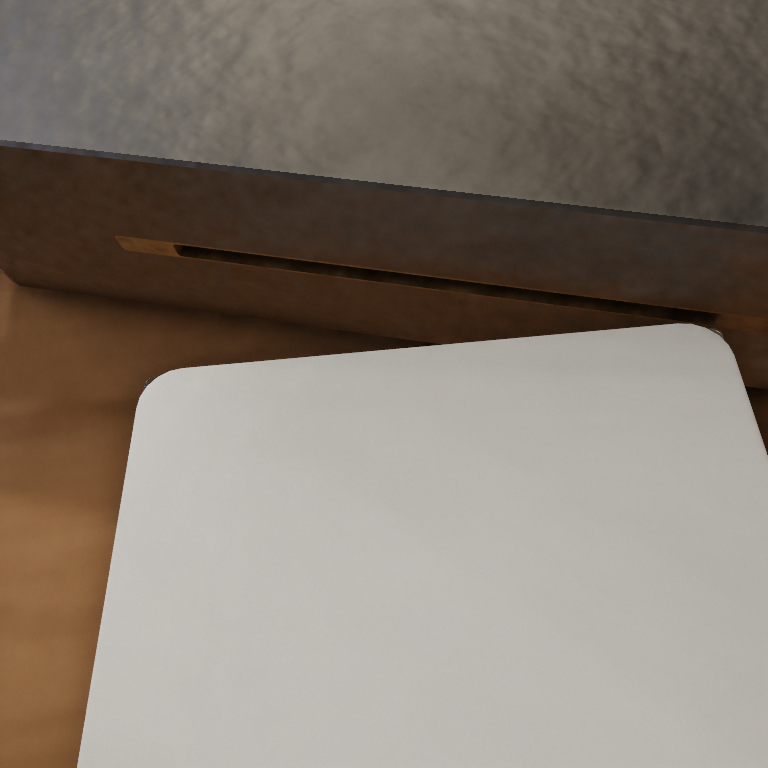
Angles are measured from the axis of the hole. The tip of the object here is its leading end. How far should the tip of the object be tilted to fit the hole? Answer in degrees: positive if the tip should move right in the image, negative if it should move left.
+11°
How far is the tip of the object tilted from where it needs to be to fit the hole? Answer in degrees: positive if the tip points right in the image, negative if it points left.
-11°
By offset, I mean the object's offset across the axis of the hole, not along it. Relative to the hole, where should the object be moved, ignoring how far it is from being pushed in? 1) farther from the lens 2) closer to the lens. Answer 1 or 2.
1
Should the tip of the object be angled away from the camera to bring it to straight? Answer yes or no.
no
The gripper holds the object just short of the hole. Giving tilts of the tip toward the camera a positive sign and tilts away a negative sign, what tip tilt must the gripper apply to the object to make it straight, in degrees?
+10°
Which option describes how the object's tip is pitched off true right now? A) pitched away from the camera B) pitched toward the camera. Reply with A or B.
A
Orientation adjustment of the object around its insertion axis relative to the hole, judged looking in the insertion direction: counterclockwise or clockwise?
clockwise
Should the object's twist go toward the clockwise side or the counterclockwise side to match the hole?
clockwise
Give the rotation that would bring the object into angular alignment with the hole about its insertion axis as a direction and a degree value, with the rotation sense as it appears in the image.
clockwise 4 deg
